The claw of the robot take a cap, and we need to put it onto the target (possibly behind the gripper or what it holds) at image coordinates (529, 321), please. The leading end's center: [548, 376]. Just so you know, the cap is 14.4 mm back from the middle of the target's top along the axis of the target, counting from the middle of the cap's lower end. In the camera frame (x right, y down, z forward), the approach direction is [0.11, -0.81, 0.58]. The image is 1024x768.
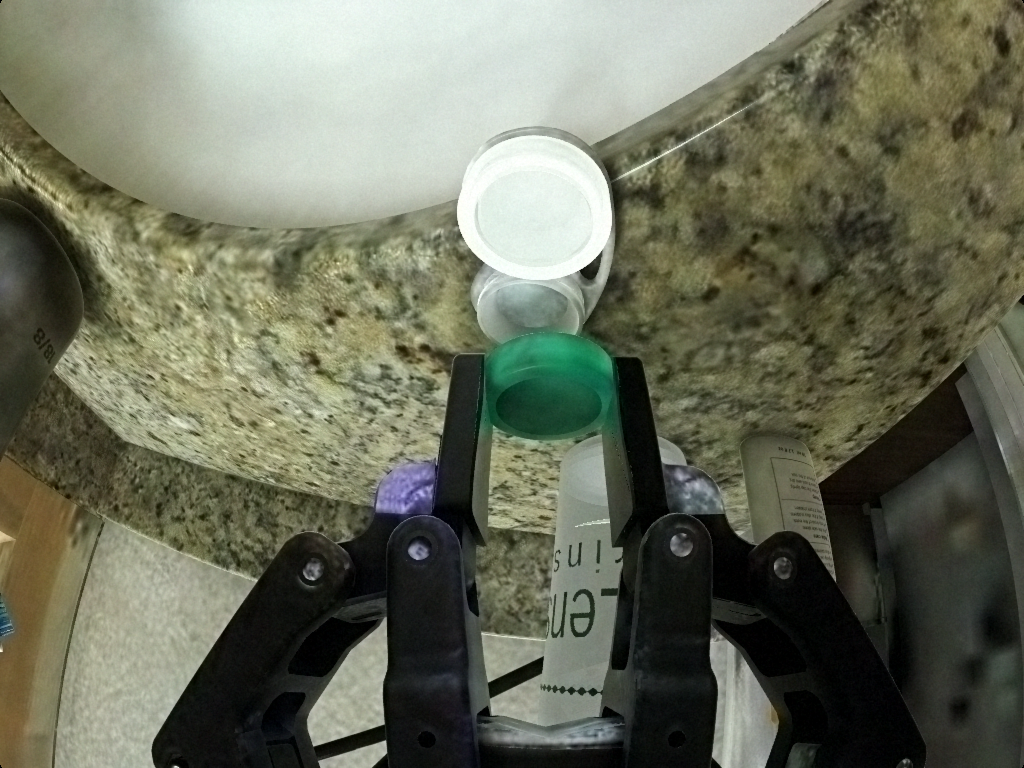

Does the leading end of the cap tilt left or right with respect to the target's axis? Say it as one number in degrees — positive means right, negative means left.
-5

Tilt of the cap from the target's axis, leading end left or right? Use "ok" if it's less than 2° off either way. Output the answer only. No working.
Left

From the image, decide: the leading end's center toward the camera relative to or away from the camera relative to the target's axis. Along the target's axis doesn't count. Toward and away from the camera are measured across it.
Away

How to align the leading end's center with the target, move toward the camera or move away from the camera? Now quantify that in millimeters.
Toward, 2.8 mm

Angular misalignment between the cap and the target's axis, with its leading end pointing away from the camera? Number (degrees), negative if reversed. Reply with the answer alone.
+1
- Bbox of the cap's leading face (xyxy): [482, 331, 614, 411]
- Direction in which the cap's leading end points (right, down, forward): [0.03, -0.80, 0.59]
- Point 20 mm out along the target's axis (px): [521, 386]
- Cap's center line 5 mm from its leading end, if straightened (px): [546, 393]
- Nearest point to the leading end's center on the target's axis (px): [524, 366]
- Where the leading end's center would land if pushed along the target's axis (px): [551, 330]
